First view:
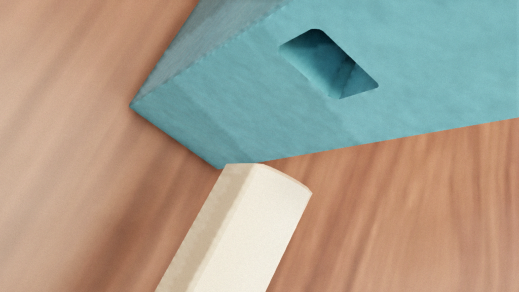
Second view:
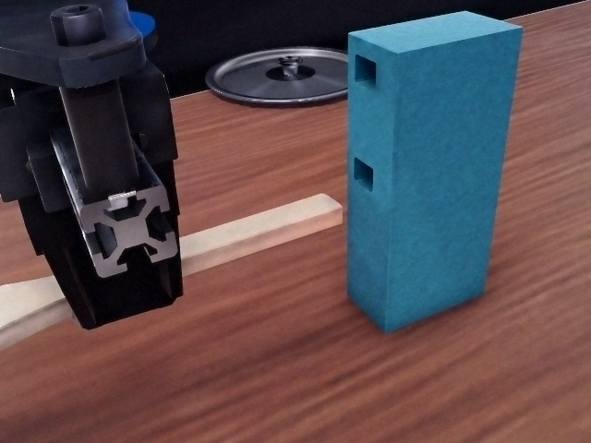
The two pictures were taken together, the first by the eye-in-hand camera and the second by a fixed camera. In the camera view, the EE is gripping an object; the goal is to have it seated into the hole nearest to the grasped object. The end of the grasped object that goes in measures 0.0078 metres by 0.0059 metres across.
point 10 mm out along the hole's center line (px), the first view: (284, 151)
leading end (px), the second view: (335, 207)
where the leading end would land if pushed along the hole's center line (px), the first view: (310, 95)

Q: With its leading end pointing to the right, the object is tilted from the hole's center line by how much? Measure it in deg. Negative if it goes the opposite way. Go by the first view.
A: 0

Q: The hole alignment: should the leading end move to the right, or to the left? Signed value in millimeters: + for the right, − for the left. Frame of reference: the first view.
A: 0.2
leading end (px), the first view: (273, 171)

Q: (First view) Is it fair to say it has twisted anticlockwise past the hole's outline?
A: No

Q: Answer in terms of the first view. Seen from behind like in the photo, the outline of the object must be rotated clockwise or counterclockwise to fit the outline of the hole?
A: counterclockwise
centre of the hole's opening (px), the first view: (326, 67)
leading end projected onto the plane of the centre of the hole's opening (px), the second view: (368, 197)
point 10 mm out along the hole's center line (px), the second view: (329, 184)

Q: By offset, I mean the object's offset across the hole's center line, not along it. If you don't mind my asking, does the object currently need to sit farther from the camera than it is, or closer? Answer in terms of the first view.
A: closer
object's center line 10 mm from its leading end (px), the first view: (229, 261)
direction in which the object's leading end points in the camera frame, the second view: [0.88, -0.28, 0.37]
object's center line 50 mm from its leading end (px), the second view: (140, 270)
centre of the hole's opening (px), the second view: (363, 174)

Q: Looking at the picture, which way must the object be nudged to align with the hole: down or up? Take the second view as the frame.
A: Up

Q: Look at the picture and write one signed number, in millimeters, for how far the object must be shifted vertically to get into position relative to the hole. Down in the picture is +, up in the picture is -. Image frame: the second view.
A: -6.0 mm
